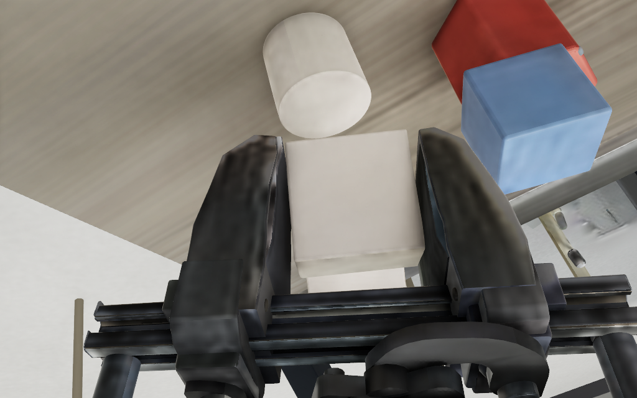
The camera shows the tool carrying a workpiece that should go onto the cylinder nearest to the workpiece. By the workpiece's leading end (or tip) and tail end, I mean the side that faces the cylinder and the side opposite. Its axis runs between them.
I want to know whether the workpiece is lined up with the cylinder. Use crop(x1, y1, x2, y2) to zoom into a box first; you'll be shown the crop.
crop(110, 18, 490, 398)
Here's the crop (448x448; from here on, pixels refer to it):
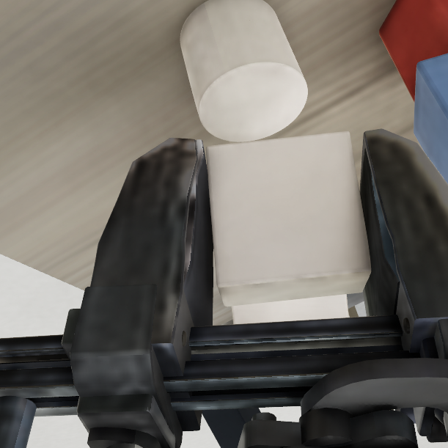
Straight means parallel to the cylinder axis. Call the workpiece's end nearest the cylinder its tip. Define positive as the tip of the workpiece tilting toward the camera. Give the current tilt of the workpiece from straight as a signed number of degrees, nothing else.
13
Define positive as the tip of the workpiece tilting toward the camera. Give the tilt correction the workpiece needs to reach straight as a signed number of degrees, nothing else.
-13
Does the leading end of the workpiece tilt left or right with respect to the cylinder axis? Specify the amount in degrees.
11° right
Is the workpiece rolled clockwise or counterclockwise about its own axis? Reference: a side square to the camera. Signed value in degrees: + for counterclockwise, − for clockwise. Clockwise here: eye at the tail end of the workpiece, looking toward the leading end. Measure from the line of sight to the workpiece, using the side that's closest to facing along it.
-2
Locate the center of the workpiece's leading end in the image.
(278, 198)
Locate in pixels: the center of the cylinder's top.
(254, 105)
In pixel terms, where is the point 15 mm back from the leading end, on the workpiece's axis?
(285, 257)
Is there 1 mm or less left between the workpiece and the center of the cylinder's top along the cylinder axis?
No
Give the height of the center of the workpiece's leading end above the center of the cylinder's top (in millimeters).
31
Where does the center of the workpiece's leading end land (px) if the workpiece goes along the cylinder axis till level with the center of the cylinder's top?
(248, 108)
